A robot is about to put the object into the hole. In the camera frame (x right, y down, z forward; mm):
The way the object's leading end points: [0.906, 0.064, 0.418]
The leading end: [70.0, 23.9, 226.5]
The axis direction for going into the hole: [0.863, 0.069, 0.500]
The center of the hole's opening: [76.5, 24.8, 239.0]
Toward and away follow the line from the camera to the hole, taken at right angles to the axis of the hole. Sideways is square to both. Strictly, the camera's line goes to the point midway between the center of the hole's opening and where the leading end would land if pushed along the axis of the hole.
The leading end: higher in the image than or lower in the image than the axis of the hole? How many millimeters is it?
Lower, 0.5 mm
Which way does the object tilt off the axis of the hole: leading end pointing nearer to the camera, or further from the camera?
Nearer
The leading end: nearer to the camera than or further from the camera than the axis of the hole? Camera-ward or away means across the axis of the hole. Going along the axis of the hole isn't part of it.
Nearer
